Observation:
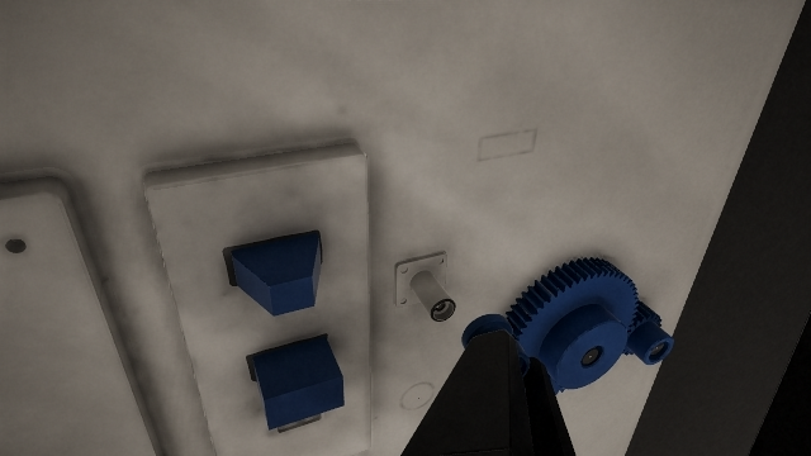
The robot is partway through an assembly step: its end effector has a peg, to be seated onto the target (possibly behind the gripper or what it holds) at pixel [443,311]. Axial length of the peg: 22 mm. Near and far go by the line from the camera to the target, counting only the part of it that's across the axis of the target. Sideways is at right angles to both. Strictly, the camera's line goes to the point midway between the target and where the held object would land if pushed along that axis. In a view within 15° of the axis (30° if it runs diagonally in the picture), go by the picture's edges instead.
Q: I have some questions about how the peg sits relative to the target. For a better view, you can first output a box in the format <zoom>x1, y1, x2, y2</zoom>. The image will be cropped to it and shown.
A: <zoom>410, 250, 540, 380</zoom>
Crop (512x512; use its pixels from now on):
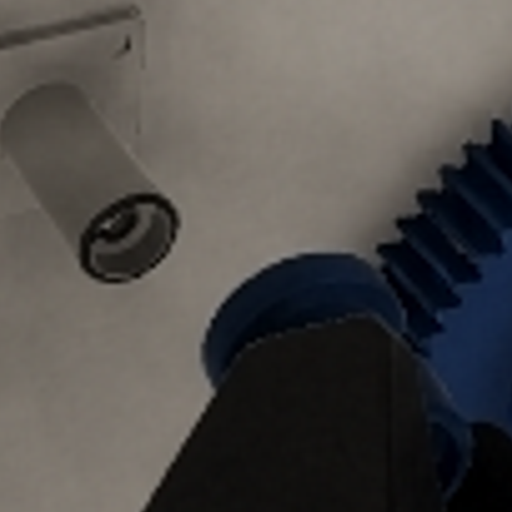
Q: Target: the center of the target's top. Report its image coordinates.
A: [131, 242]
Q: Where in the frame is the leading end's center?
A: [294, 324]
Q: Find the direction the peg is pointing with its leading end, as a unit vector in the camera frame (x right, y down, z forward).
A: [-0.27, -0.52, 0.81]
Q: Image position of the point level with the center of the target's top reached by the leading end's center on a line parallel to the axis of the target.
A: [200, 208]
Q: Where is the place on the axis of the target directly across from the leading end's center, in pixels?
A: [221, 361]
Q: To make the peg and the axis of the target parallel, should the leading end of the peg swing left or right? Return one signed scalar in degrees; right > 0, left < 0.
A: -7.1
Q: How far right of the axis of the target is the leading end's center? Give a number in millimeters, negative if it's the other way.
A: 5.6
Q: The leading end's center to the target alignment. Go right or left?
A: left
